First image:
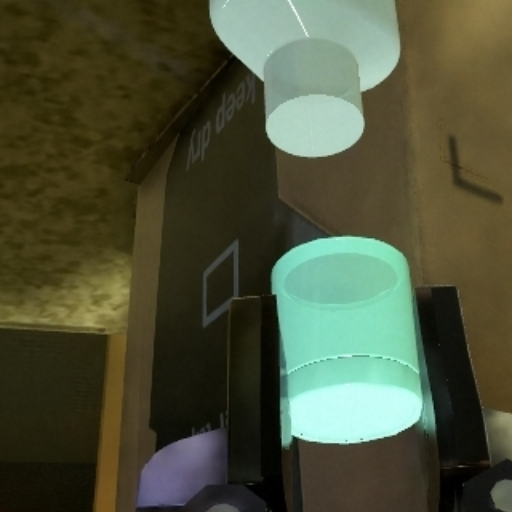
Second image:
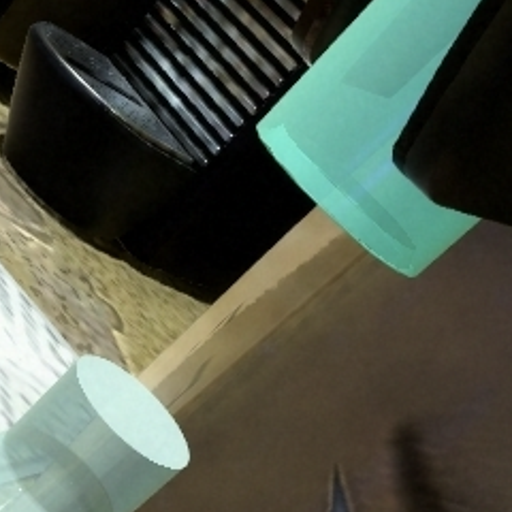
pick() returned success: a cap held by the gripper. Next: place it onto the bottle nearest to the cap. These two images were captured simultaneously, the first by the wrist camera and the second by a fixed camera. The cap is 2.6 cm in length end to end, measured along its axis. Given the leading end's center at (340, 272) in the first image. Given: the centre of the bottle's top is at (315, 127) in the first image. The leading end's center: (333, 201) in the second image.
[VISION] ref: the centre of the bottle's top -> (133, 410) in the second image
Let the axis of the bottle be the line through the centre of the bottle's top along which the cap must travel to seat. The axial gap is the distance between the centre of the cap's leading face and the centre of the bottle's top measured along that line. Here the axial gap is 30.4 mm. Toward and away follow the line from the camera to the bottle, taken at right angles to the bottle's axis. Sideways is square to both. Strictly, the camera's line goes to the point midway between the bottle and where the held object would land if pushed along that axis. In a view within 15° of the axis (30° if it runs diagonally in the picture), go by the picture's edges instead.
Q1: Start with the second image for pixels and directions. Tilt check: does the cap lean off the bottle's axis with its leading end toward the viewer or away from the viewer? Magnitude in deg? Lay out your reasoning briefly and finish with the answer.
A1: If it were straight, the cap would be seen about 84° from end-on
It's seen about 84° from end-on
Its tail end leans 84 - 84 = 0°
=> 0°

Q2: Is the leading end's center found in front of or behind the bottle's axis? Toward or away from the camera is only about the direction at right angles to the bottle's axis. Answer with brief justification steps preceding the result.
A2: The second image: leading end at (333, 201), bottle at (133, 410)
The first image: leading end at (340, 272), bottle at (315, 127)
Let g be the gap along the axis, d the offset away from the second image's camera, and s the offset downward in the second image
s ≈ -1.2 mm
In the second image it looks 29.2 mm out along the axis: 0.94 g + 0.34 d = 29.2
In the first image it looks 2.3 mm across the axis (right is positive): 0.79 d - 0.62 s = 2.3
Solving: g = 30.4 mm, d = 2.0 mm
=> Behind

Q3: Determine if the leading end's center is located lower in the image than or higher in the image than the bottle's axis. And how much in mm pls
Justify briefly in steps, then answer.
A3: Leading end at (333, 201), bottle at (133, 410)
Gap along the axis ≈ 30.4 mm
Pushed straight on, it lands at (130, 398)
Its miss has a component of 10.0 px toward the top of the picture
Scale that way ≈ 8.58 px/mm
Offset = 10.0 / 8.58 = 1.2 mm
=> 1.2 mm higher
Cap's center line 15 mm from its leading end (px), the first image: (346, 354)
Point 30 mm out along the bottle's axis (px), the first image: (325, 270)
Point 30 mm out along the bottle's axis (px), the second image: (337, 214)
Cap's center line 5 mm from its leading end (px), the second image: (372, 163)
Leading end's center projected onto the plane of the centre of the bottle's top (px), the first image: (328, 127)

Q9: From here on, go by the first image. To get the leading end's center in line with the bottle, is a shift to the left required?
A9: Yes

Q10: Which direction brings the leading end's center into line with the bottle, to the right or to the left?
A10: Left
